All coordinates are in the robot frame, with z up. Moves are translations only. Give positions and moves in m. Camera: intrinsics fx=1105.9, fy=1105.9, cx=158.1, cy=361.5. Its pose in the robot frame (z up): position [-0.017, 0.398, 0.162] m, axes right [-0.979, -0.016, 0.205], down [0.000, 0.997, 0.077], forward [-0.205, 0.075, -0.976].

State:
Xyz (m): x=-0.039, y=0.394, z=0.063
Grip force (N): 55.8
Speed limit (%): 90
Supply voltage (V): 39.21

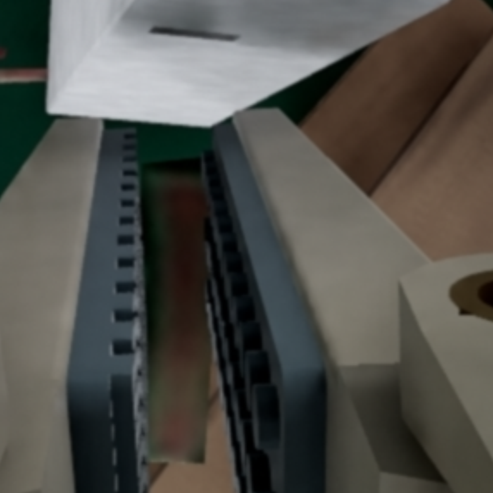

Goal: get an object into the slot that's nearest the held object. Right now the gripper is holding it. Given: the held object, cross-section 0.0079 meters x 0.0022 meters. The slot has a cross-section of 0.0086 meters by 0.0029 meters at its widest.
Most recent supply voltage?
39.21 V
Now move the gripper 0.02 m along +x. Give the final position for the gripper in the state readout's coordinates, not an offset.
x=-0.019, y=0.394, z=0.063
